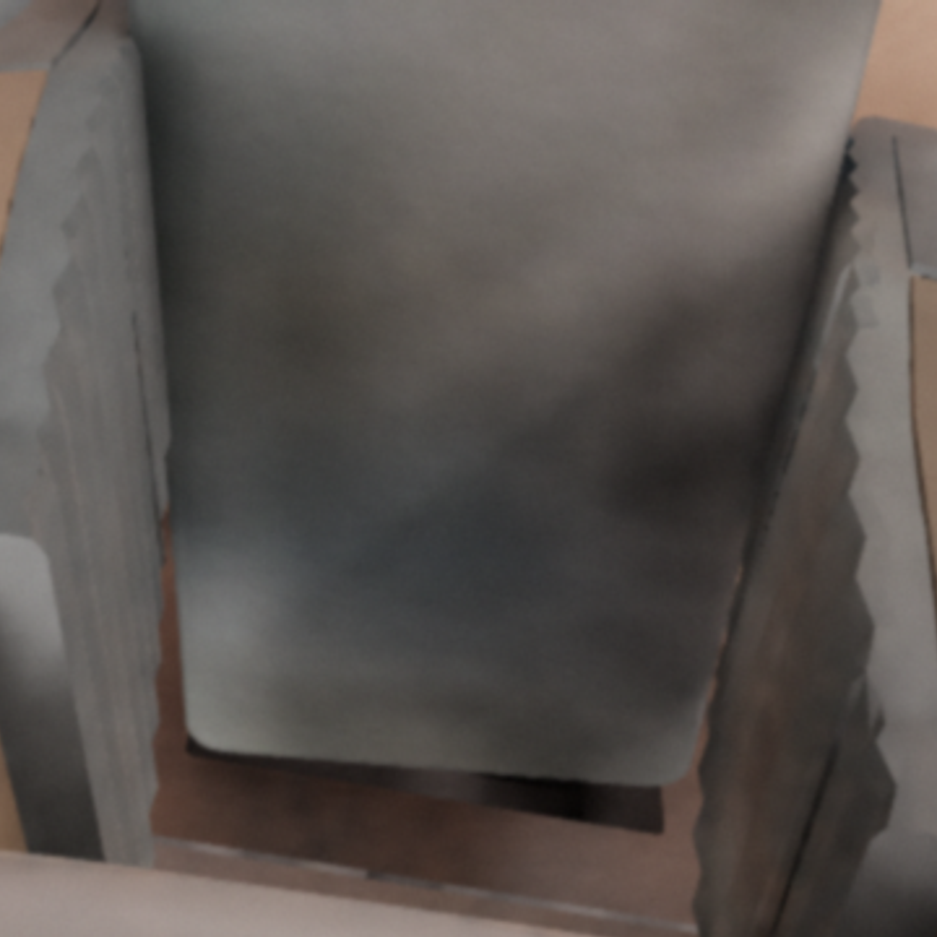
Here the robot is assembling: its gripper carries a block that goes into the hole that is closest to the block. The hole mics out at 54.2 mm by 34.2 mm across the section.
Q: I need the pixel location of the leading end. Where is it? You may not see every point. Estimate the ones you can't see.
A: (441, 661)

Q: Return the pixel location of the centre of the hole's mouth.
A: (429, 691)

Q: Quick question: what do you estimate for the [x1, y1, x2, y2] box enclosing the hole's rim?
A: [181, 561, 666, 836]

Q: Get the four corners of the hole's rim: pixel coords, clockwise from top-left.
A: (217, 561), (642, 636), (666, 836), (181, 754)

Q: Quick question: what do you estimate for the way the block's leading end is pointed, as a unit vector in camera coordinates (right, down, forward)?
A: [-0.01, 0.70, 0.72]

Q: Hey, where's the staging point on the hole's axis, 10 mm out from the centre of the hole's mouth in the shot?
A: (447, 627)

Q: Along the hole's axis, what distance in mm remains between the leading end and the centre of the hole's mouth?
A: 7.4 mm

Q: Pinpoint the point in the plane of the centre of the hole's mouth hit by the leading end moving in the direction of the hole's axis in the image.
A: (427, 709)

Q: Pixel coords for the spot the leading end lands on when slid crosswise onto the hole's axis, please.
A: (442, 643)

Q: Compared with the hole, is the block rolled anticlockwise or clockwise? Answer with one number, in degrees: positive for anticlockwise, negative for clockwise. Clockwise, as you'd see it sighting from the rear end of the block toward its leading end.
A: -1.3

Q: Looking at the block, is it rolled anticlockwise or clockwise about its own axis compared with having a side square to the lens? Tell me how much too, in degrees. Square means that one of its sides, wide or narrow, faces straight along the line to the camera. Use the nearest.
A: anticlockwise, 0.8°

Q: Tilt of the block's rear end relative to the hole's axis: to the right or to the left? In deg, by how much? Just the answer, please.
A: left, 7.6°

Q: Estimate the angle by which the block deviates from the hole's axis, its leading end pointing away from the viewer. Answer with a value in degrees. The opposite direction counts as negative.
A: +7.5

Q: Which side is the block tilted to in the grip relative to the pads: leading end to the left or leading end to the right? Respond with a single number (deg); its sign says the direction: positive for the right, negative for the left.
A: +0.6

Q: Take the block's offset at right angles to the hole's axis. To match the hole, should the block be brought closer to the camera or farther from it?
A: Farther

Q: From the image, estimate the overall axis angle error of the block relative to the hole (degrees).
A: 10.7°
